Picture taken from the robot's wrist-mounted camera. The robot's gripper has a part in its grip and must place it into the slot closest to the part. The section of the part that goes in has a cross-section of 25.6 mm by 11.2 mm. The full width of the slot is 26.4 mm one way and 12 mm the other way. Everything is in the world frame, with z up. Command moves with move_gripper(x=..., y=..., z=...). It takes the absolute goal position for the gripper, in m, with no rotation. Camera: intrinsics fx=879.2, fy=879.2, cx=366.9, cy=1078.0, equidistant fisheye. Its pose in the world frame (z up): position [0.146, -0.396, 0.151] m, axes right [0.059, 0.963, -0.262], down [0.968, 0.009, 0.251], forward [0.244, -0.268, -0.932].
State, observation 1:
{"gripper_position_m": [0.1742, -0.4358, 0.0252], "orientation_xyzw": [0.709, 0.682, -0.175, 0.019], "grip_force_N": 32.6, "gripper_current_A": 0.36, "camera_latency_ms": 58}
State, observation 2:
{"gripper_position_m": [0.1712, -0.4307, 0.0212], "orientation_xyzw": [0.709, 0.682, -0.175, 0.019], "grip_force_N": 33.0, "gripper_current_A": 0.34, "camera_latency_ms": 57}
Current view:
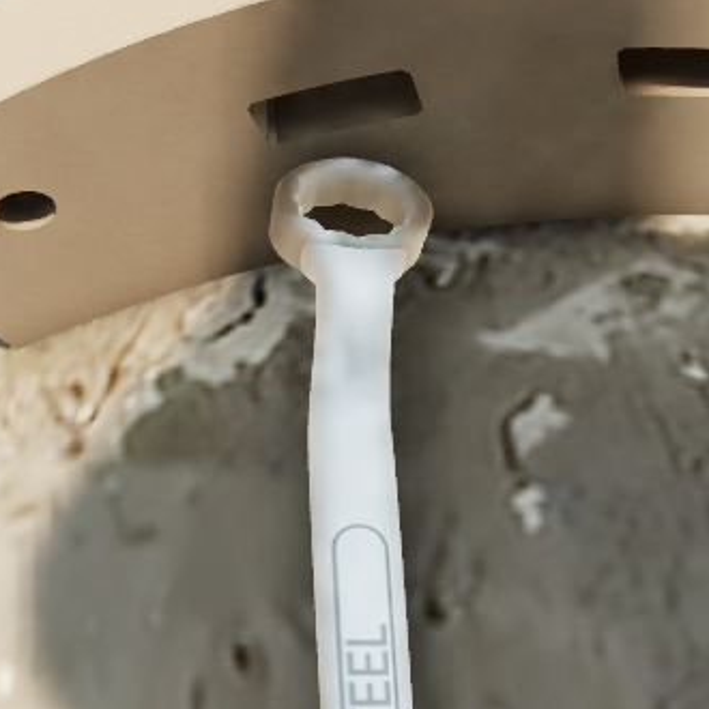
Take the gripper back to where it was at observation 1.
move_gripper(x=0.1742, y=-0.4358, z=0.0252)

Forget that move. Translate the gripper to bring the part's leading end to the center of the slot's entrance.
move_gripper(x=0.1661, y=-0.4282, z=0.0351)
